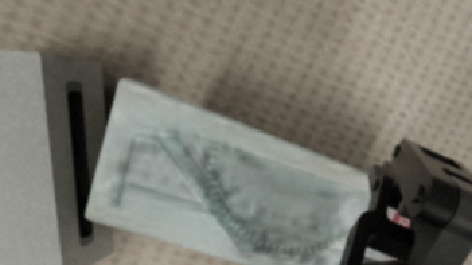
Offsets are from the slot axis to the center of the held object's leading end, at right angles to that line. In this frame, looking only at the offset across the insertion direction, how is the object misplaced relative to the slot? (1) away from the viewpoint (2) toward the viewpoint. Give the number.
2

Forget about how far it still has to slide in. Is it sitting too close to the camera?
Yes

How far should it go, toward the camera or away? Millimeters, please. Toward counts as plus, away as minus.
-8.9 mm

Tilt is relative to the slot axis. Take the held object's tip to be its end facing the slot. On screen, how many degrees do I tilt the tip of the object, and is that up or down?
13°, down

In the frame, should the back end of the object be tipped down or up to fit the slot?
up

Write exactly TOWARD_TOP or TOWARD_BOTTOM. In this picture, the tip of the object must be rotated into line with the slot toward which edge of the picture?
TOWARD_BOTTOM

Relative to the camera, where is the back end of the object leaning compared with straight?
Away from the camera

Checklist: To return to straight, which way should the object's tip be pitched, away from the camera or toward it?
The tip should be pitched 23° away from the camera.

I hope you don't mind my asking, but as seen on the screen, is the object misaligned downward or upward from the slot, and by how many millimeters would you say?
Upward, 9.8 mm

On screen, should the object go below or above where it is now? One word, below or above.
below

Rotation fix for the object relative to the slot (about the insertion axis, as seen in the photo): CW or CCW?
CW
